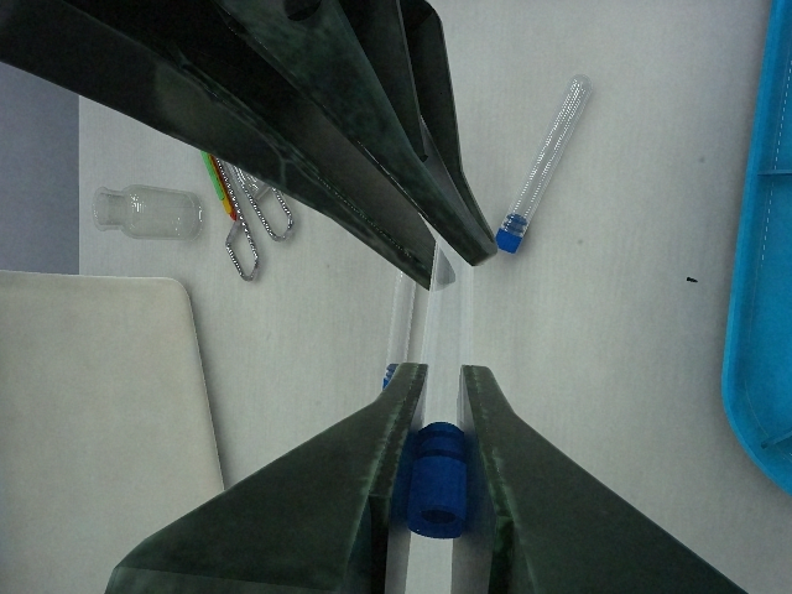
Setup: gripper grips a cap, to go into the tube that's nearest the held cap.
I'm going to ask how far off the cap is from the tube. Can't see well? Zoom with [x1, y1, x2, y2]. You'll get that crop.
[320, 350, 500, 530]
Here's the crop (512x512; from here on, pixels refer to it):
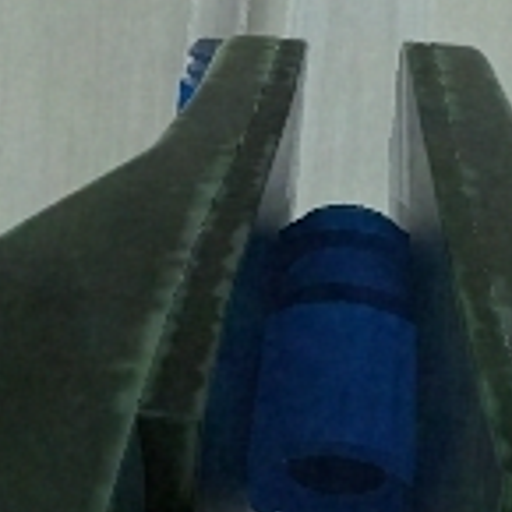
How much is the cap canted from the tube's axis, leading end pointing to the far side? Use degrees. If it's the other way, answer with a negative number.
-5.0
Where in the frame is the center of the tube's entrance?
[346, 233]
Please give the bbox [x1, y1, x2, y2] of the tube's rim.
[272, 182, 421, 281]
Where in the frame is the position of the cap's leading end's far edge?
[344, 279]
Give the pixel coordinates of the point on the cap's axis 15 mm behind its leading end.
[337, 447]
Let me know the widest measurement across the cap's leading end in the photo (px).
149 px
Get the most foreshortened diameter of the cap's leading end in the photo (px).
86 px
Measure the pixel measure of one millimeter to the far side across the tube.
9.5
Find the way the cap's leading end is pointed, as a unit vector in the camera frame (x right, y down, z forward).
[0.11, -0.65, 0.75]
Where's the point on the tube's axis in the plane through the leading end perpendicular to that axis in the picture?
[345, 241]
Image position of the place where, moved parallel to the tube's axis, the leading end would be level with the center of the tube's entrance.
[348, 229]
